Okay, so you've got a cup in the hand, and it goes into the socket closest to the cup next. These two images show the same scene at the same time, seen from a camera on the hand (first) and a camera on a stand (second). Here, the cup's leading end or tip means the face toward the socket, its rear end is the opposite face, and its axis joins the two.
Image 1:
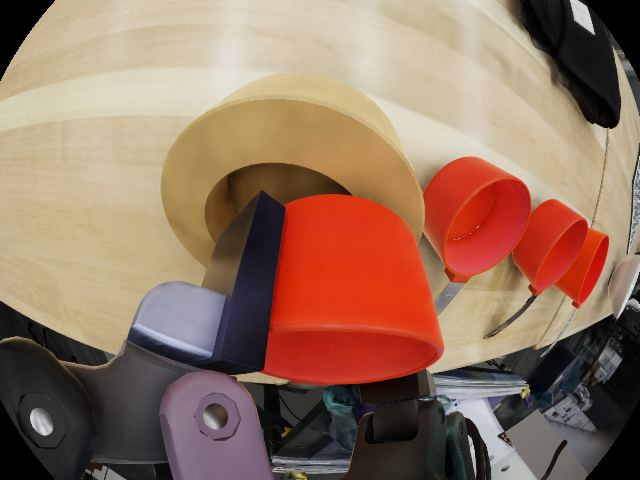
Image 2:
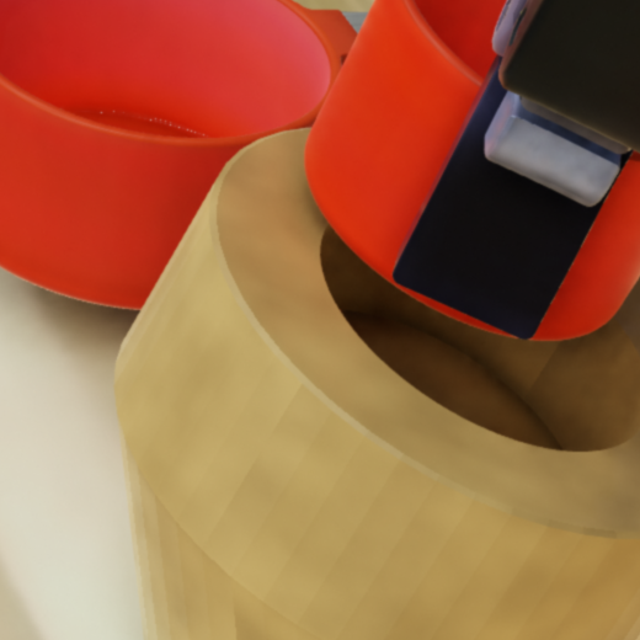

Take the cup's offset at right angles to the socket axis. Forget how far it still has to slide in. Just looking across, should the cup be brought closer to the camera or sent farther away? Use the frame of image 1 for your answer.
closer
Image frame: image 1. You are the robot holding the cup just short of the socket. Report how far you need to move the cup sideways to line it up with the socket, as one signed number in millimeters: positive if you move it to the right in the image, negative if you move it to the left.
-16.5 mm
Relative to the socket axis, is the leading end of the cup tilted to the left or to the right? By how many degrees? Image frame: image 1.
1° left
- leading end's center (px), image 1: (334, 254)
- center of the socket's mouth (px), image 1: (283, 236)
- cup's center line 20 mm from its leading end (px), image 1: (332, 312)
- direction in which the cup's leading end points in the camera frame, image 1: [0.05, -0.74, 0.67]
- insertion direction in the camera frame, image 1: [0.08, -0.74, 0.67]
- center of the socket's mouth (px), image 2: (487, 322)
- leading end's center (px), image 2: (455, 234)
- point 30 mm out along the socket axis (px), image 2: (587, 162)
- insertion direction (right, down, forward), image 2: [-0.47, 0.74, 0.48]
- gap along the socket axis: 2.3 mm
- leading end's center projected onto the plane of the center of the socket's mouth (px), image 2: (448, 246)
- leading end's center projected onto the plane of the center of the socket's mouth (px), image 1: (334, 249)
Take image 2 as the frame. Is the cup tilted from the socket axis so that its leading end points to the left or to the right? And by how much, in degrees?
1° right
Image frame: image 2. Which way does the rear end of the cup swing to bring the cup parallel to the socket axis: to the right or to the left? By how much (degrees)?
1° right
